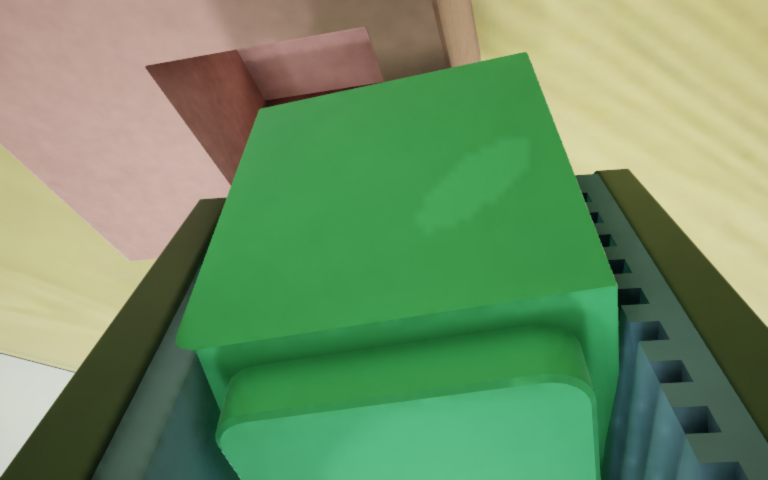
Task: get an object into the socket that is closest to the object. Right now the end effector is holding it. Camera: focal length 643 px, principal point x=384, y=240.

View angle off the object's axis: 34°
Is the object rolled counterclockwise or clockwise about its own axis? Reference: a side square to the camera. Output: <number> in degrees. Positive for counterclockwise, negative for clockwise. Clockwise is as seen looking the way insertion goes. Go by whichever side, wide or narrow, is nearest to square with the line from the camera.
10
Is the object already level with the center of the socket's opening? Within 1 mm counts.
No
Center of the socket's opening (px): x=293, y=129
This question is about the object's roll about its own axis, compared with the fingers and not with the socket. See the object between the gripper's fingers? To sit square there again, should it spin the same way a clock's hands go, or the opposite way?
It should spin the same way as a clock's hands, by 8°.
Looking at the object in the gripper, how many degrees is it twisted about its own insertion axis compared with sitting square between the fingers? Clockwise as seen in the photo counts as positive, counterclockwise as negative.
-8°
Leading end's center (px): x=416, y=191
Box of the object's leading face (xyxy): [258, 50, 549, 297]
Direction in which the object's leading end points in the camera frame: [0.02, -0.62, 0.78]
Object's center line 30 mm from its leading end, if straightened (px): x=407, y=418
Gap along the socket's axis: 17.2 mm
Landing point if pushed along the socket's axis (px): x=419, y=98
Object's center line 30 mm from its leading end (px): x=422, y=371
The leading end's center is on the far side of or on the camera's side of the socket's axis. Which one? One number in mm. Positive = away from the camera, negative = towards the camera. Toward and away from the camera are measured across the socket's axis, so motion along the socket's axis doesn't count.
-10.0
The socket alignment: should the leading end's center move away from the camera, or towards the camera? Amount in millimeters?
Away, 10.0 mm
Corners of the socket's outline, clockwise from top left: x=144, y=66, x=365, y=26, x=418, y=181, x=242, y=202
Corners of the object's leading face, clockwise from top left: x=258, y=108, x=527, y=50, x=549, y=262, x=332, y=297
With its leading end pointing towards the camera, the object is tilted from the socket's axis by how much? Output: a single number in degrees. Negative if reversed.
-18
